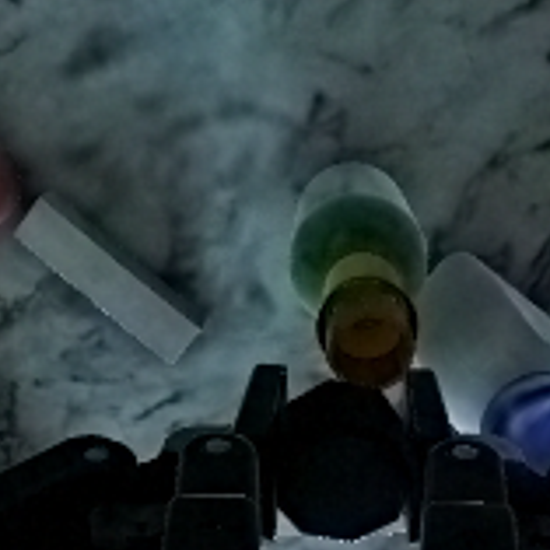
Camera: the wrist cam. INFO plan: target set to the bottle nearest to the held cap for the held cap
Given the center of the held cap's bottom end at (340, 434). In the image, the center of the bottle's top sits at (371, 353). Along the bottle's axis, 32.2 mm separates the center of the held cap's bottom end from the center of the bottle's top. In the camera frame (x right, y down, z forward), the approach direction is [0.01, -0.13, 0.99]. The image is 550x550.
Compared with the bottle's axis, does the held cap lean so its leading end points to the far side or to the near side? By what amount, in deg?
near side, 1.4 degrees
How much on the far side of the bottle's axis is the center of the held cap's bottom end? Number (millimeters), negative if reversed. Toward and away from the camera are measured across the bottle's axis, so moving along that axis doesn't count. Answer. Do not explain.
5
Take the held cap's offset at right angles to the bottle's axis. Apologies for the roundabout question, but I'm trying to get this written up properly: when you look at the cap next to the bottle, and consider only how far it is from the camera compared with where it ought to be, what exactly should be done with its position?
Move it closer to the camera
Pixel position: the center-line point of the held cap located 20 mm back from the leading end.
(340, 484)
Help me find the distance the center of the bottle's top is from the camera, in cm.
19.5 cm
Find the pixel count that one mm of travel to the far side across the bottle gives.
3.9
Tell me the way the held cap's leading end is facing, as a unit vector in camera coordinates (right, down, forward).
[0.03, -0.16, 0.99]
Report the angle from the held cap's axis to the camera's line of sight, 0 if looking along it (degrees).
28.1 degrees
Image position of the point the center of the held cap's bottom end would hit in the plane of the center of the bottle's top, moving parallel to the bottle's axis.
(339, 375)
